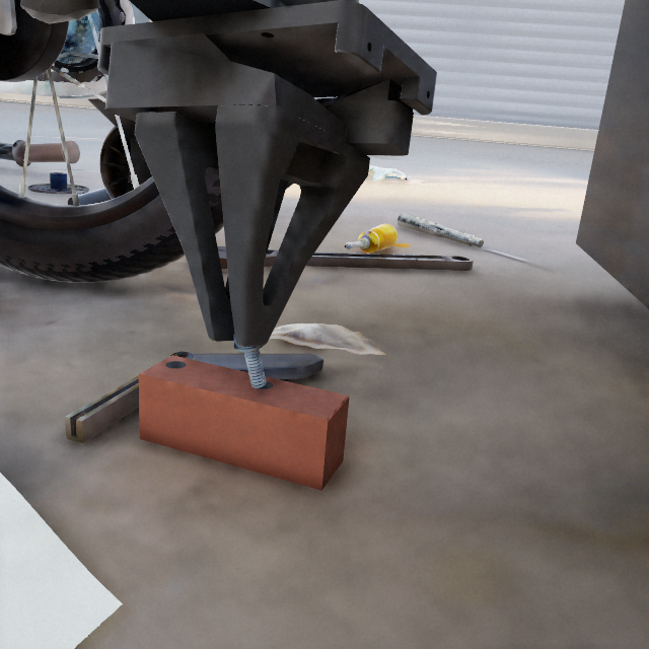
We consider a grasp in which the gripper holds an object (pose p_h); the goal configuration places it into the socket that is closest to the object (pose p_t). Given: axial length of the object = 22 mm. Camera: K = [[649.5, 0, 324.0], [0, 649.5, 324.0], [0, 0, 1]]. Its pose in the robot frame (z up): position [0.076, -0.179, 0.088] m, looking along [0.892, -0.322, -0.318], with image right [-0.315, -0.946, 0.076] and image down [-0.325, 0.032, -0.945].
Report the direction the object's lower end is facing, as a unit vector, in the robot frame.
[0.04, -0.24, -0.97]
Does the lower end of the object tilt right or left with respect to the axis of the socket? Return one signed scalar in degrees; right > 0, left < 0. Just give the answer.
+13
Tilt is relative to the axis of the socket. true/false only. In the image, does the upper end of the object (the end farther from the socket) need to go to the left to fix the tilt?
false
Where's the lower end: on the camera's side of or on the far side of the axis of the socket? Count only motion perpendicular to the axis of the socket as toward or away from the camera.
camera's side
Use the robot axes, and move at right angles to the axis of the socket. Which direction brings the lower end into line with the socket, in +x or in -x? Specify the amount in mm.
+x, 3.4 mm
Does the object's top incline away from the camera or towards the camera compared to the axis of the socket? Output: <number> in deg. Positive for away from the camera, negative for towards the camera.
-6
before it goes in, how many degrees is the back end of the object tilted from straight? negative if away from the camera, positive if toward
+6°
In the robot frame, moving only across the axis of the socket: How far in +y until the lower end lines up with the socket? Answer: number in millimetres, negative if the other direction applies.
-2.3
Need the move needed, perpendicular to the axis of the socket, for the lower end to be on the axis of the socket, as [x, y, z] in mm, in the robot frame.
[3.4, -2.3, 0.0]
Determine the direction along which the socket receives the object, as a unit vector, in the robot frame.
[0.00, 0.00, -1.00]
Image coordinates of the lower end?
(258, 384)
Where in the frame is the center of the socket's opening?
(262, 385)
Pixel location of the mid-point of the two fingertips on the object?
(237, 342)
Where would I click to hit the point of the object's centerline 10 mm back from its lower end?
(253, 361)
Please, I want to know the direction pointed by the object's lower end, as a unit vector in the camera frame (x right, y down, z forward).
[0.14, 0.89, 0.42]
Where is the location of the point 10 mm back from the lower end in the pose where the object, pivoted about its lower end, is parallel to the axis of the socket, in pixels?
(260, 359)
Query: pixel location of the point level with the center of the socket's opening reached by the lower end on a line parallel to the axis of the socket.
(258, 389)
